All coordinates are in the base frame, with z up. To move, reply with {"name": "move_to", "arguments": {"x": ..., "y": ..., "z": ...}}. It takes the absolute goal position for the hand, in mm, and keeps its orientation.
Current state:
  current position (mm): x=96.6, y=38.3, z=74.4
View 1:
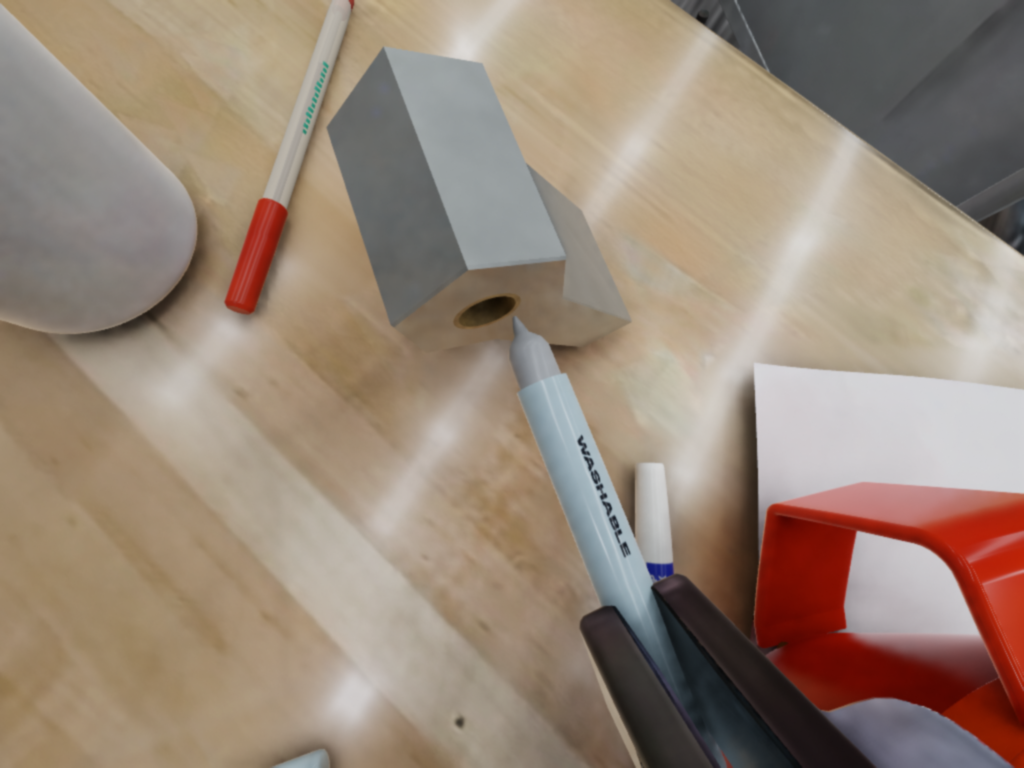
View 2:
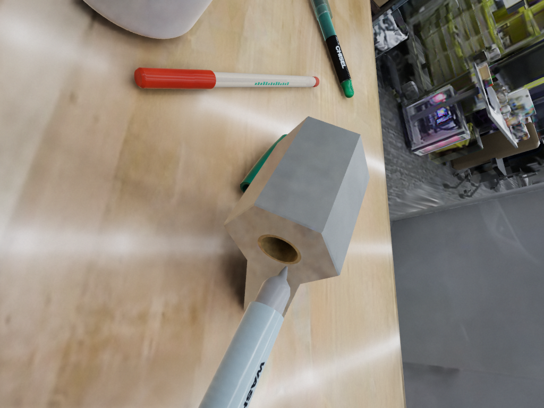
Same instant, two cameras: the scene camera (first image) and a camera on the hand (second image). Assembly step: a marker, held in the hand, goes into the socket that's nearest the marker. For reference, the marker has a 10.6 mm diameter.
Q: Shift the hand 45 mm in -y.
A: {"name": "move_to", "arguments": {"x": 96.6, "y": -6.7, "z": 74.4}}
